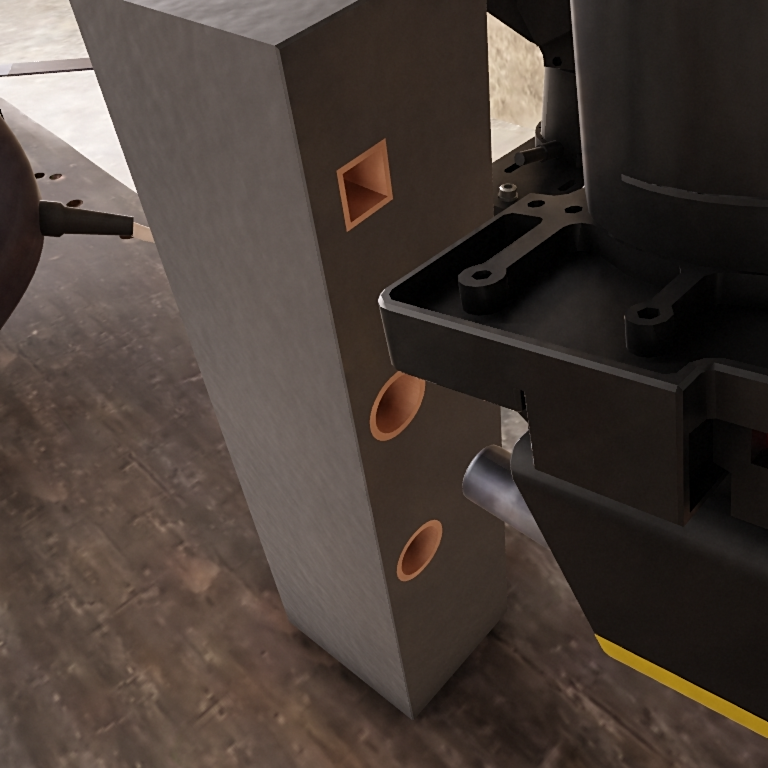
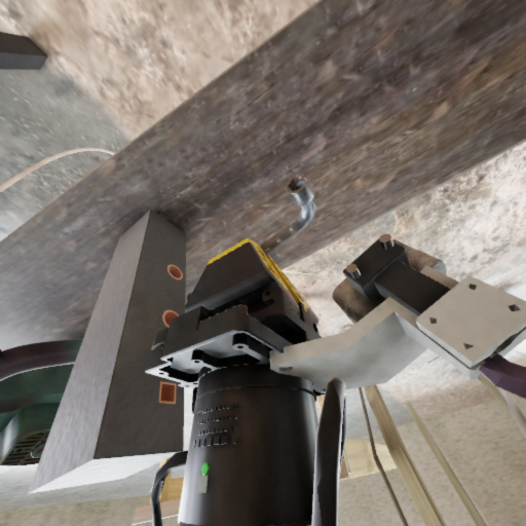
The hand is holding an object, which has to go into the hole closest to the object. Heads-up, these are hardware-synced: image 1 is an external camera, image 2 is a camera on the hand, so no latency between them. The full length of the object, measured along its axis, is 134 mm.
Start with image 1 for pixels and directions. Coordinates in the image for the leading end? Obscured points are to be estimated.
(479, 470)

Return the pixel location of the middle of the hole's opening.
(398, 403)

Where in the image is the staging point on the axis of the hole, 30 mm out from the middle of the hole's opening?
(500, 460)

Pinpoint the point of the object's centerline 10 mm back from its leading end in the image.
(515, 491)

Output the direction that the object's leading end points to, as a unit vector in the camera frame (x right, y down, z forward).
[-0.75, -0.42, 0.52]

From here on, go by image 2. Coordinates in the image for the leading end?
(192, 300)

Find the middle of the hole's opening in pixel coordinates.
(172, 319)

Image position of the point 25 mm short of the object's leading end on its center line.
(213, 285)

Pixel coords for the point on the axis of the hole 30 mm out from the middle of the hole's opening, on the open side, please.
(196, 303)

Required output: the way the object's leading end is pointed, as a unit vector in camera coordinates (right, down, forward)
[-0.78, 0.56, 0.26]

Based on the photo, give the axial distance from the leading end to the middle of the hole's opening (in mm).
24

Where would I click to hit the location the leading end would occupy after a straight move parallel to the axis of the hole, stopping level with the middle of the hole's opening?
(173, 314)

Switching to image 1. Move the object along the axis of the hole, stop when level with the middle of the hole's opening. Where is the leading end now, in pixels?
(398, 423)

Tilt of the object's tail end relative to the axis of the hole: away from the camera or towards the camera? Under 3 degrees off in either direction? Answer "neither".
neither

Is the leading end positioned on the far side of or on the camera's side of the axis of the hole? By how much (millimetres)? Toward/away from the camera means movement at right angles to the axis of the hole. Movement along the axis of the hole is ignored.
5 mm to the far side

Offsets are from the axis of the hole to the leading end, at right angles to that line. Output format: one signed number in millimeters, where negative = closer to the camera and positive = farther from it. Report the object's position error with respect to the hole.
5

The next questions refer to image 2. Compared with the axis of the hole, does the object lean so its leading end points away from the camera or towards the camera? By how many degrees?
1 degree towards
